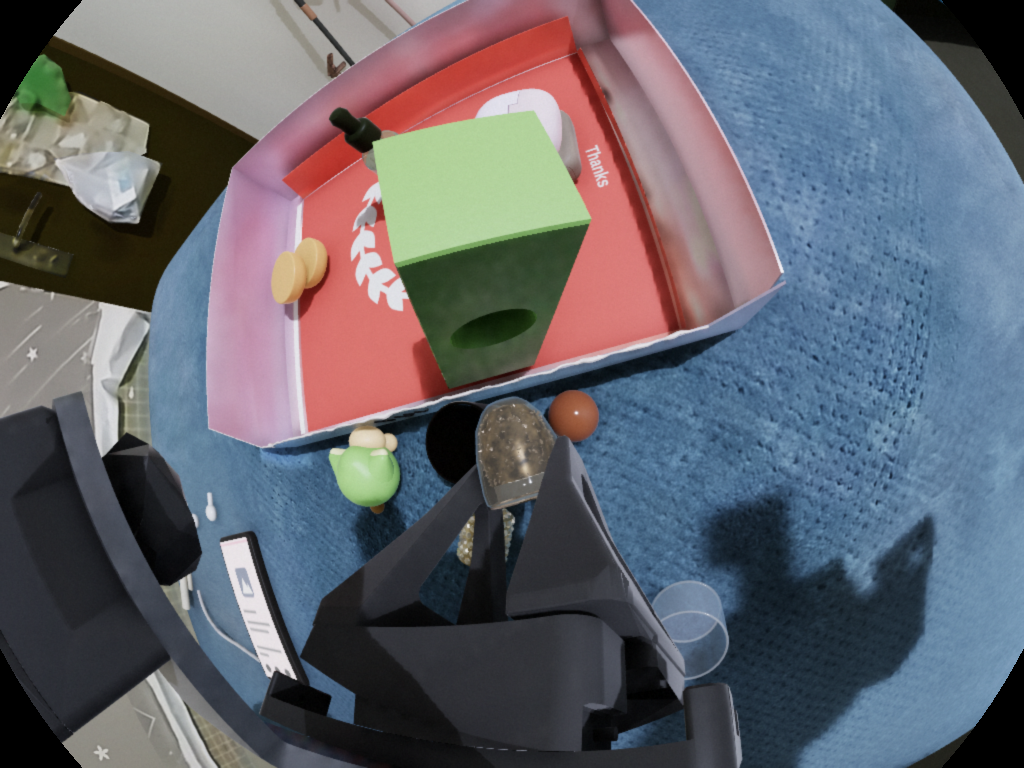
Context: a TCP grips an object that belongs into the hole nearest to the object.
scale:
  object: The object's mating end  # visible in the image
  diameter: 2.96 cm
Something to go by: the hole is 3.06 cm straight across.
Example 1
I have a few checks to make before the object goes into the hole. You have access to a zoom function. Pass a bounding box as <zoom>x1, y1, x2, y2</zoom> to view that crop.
<zoom>330, 300, 630, 600</zoom>
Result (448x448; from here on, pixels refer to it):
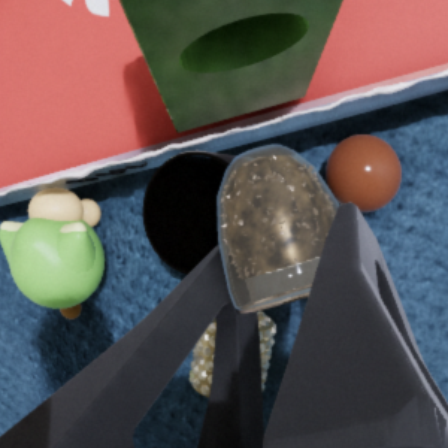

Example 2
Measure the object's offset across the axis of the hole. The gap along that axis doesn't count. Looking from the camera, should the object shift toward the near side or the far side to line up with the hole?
Near side

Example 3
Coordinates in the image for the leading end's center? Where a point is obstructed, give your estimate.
[257, 152]

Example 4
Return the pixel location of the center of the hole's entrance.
[244, 45]

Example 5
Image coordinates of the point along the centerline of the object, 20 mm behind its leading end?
[282, 234]

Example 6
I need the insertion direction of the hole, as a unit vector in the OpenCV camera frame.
[-0.29, -0.93, 0.20]

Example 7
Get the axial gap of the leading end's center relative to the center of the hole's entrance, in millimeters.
23

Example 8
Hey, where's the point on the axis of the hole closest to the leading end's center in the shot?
[273, 139]

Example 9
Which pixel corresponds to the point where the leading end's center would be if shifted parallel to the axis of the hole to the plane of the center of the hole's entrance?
[230, 64]

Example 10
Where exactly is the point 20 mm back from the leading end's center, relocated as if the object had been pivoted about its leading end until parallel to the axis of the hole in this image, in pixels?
[282, 234]

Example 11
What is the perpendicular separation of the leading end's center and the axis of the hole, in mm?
11
